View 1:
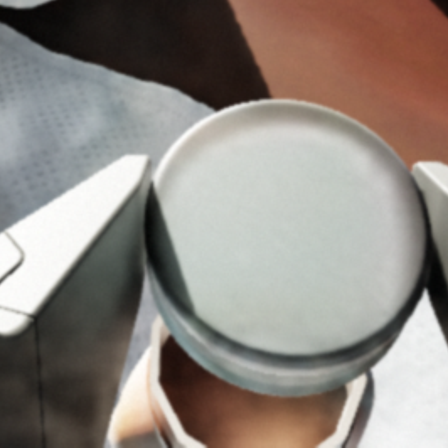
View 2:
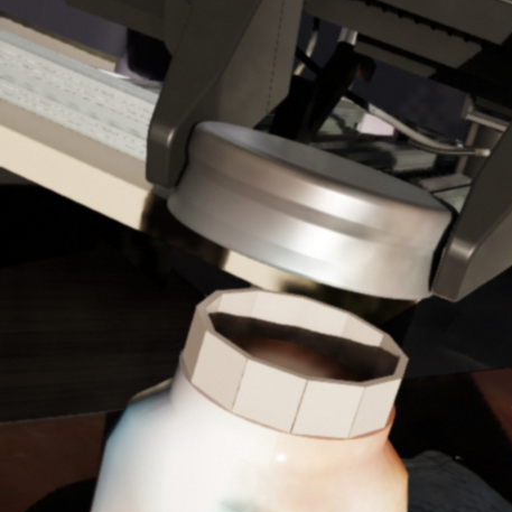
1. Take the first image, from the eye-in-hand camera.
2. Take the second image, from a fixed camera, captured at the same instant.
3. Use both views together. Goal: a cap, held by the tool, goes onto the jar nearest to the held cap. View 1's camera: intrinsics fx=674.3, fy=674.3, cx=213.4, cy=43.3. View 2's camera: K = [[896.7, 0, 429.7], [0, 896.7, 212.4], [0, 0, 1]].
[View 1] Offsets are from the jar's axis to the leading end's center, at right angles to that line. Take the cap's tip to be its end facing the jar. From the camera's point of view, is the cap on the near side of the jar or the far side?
The far side.

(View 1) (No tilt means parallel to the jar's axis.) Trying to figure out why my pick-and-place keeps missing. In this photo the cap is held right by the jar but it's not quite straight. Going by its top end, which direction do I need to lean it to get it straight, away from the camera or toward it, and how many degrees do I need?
Away from the camera, 5°

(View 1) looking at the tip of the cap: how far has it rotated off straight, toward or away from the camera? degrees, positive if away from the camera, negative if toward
+5°

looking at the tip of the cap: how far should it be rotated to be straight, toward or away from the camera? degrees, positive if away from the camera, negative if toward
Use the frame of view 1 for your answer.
-5°
